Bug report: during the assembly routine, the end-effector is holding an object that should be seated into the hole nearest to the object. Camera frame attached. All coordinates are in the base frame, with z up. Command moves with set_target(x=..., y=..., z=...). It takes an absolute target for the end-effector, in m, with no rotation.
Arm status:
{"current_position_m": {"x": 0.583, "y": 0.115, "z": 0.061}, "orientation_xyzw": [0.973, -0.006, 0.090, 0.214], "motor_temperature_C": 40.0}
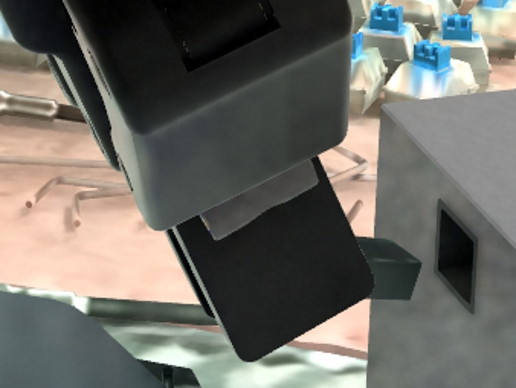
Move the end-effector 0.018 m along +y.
set_target(x=0.583, y=0.133, z=0.061)
